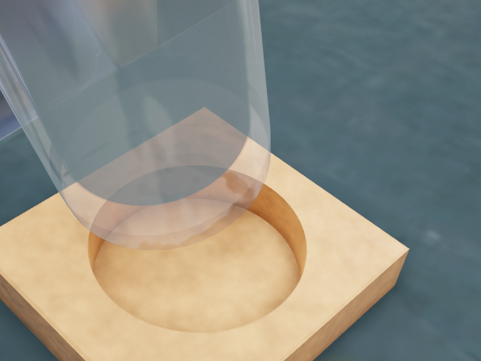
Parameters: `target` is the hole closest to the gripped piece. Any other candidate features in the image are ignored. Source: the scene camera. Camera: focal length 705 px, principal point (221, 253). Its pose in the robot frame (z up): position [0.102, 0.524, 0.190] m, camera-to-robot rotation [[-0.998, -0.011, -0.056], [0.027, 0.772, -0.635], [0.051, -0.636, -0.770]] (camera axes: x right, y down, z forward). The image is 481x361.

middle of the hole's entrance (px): (198, 240)
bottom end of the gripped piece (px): (164, 158)
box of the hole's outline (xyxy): [88, 165, 306, 332]
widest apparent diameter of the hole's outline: 219 px
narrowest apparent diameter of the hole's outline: 167 px
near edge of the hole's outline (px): (199, 332)
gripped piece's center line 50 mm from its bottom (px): (127, 38)
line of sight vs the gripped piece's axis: 39°
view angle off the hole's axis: 41°
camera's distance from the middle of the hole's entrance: 22.4 cm
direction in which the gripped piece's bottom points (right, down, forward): [0.12, 0.49, 0.87]

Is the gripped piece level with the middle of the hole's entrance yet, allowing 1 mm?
no
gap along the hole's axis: 19 mm
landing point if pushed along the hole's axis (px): (165, 200)
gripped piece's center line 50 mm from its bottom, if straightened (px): (162, 15)

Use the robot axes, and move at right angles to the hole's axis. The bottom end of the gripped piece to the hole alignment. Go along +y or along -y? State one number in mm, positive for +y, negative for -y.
17

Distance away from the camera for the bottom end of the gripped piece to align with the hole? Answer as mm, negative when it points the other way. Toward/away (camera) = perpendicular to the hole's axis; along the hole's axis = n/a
-17

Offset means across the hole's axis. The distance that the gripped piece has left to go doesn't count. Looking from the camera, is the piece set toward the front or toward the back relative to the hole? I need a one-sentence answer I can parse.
It is set toward the back.

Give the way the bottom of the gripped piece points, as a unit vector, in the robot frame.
[-0.17, -0.17, -0.97]

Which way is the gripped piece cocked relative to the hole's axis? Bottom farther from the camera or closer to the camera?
farther

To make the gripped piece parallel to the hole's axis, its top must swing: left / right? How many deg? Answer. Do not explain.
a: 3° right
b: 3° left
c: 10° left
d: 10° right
d

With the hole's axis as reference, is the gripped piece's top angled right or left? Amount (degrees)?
left, 10°

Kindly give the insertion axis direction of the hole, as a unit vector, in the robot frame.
[0.00, 0.00, -1.00]

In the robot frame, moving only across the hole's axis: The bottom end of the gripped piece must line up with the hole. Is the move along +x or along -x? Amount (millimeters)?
-x, 11 mm

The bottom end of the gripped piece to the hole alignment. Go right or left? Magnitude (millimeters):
right, 11 mm

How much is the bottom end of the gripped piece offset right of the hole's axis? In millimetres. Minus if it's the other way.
-11
